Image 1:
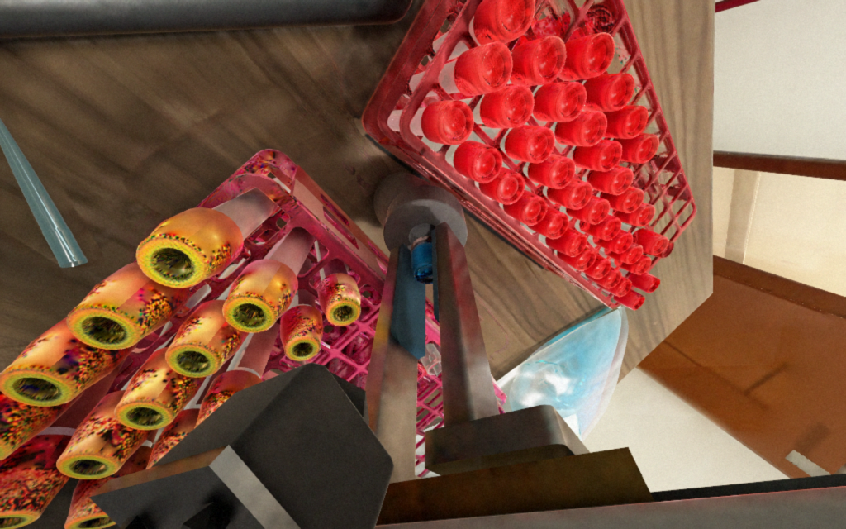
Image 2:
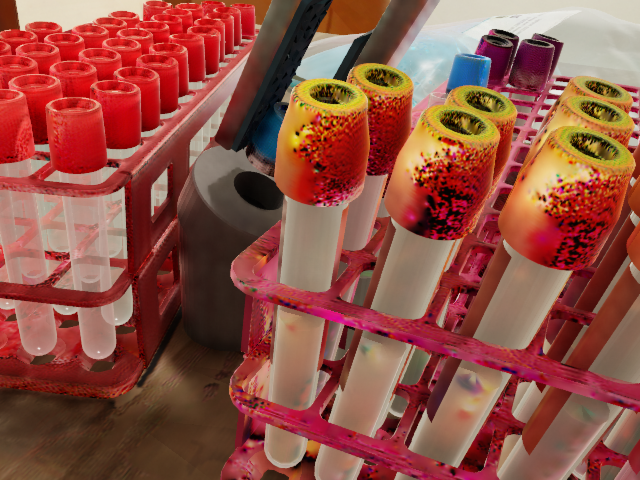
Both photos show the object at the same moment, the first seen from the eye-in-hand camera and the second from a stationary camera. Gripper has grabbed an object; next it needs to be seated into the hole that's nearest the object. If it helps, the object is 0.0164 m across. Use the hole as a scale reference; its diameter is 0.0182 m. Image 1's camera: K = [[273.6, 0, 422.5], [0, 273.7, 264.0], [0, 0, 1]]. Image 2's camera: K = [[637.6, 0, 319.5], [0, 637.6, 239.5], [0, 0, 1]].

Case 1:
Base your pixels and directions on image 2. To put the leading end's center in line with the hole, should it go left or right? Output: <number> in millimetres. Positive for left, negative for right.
-1.9
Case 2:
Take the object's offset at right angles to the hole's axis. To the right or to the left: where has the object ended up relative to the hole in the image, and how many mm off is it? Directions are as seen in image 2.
To the left, 1.9 mm
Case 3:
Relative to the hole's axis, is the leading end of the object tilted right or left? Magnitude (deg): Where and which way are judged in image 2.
1° left
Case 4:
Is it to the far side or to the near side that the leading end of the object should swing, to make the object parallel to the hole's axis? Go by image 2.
far side
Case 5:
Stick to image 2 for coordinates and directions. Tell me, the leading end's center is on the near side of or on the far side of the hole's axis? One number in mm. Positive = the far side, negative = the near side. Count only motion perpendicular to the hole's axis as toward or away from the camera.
-0.7
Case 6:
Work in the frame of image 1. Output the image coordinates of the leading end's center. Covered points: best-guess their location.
(427, 248)
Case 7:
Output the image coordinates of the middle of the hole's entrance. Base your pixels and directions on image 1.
(425, 237)
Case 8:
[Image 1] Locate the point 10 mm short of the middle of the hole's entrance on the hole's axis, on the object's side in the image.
(425, 248)
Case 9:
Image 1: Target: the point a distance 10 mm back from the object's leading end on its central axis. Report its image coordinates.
(427, 261)
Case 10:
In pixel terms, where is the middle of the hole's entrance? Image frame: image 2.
(259, 190)
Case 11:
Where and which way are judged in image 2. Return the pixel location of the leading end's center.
(268, 161)
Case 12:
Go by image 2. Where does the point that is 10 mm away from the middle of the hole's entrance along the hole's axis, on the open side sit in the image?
(271, 168)
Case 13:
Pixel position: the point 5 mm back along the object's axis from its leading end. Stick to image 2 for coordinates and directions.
(275, 149)
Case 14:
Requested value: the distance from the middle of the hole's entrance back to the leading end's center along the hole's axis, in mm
12.1
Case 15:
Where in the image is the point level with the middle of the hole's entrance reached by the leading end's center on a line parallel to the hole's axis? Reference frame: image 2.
(254, 188)
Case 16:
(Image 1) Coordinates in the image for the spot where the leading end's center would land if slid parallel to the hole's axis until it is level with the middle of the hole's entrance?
(426, 234)
